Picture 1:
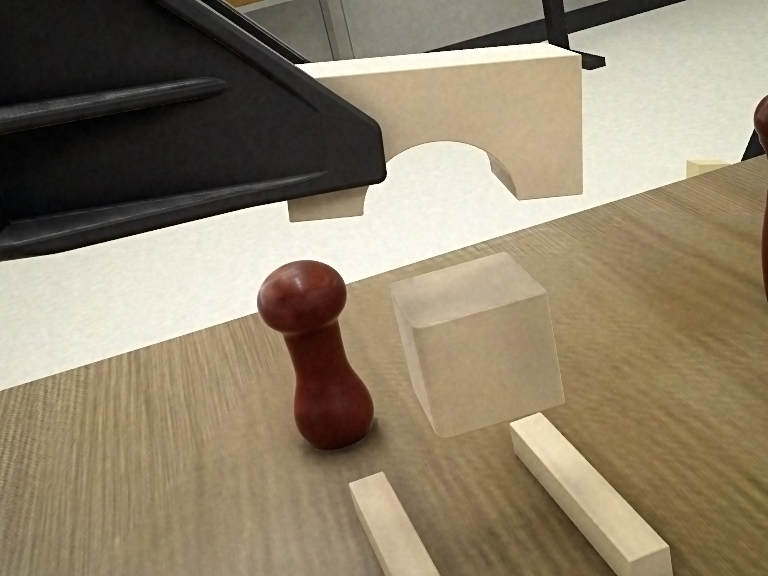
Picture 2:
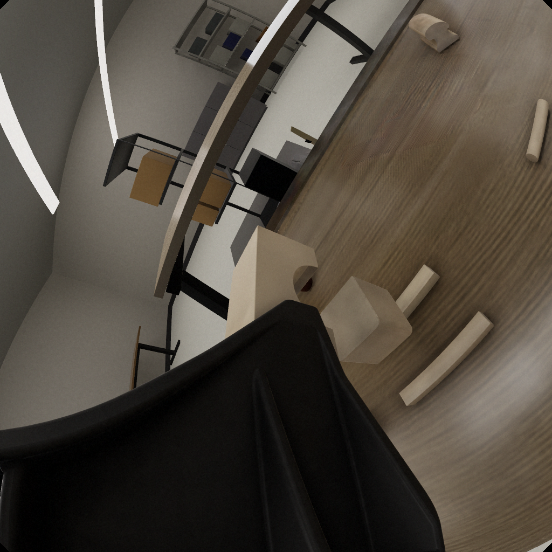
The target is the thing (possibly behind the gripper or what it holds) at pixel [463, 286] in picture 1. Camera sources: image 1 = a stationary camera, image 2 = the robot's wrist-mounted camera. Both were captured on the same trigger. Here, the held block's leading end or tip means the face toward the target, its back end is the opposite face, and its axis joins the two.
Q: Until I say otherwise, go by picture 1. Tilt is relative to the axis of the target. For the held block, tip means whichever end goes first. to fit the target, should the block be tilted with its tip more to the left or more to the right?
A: right
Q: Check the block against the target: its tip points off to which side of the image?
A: Left
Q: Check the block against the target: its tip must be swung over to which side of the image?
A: Right
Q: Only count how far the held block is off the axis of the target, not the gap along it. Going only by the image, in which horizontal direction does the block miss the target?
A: Leftward
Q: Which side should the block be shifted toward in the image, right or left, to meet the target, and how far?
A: Right, 3.2 mm
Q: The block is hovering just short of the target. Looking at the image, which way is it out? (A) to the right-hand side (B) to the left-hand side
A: B
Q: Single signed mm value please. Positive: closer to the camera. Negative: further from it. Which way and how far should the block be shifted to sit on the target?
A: 2.8
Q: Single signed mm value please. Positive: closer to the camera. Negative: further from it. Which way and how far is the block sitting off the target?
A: -2.8
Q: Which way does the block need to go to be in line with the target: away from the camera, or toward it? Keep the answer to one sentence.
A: It needs to go toward the camera.
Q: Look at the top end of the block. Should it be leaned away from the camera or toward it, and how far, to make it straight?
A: Toward the camera, 4.3 degrees
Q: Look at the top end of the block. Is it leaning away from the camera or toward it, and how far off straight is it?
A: Away from the camera, 4.3 degrees
